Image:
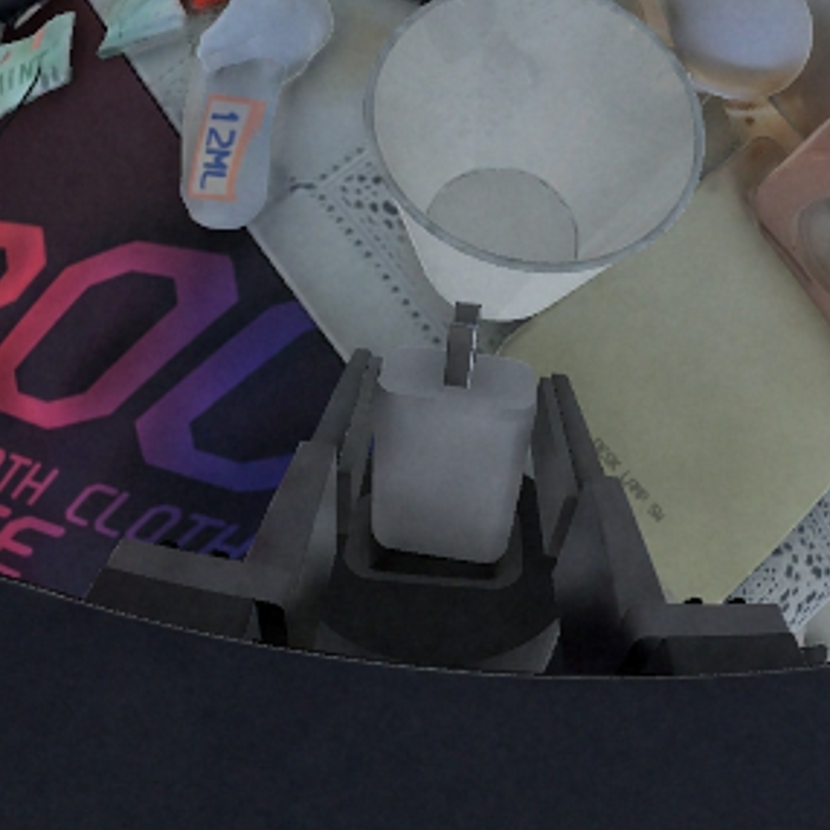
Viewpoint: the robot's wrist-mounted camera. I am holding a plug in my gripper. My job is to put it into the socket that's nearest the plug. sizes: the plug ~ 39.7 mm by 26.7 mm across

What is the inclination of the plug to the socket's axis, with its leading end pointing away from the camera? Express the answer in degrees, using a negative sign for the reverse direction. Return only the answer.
-1
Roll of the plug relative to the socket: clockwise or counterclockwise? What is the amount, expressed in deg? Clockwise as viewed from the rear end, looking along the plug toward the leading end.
clockwise, 5 degrees
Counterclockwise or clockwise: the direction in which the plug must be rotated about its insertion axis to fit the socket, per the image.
counterclockwise
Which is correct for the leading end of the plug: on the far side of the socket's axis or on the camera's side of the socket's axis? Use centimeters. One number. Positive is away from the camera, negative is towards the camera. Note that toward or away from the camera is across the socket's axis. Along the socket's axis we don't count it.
0.2
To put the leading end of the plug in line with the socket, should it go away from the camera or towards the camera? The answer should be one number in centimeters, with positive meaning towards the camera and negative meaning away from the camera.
0.2
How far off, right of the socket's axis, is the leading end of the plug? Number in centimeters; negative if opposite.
0.2
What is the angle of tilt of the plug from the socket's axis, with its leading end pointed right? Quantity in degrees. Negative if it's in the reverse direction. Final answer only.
-1
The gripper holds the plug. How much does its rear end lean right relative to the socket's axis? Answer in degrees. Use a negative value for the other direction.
1
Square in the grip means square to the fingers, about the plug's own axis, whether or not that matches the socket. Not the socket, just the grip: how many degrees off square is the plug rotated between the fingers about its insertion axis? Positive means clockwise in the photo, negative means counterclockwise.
6°
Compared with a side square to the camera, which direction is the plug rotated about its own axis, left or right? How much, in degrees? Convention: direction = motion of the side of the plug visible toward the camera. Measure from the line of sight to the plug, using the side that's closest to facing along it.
left, 3 degrees
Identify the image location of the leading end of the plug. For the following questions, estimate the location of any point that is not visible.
(441, 527)
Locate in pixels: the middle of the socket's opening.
(435, 536)
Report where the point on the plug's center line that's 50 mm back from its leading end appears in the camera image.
(458, 386)
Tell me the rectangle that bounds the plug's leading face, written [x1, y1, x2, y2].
[375, 494, 506, 564]
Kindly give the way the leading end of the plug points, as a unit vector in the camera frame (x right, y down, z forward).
[-0.08, 0.85, 0.52]
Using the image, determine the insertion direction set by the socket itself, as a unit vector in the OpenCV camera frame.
[-0.06, 0.84, 0.53]
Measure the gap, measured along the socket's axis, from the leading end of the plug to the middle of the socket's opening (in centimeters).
0.2 cm
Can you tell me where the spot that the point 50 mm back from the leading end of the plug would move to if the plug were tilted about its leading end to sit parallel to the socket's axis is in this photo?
(454, 387)
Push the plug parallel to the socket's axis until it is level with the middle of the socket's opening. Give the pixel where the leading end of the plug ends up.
(441, 533)
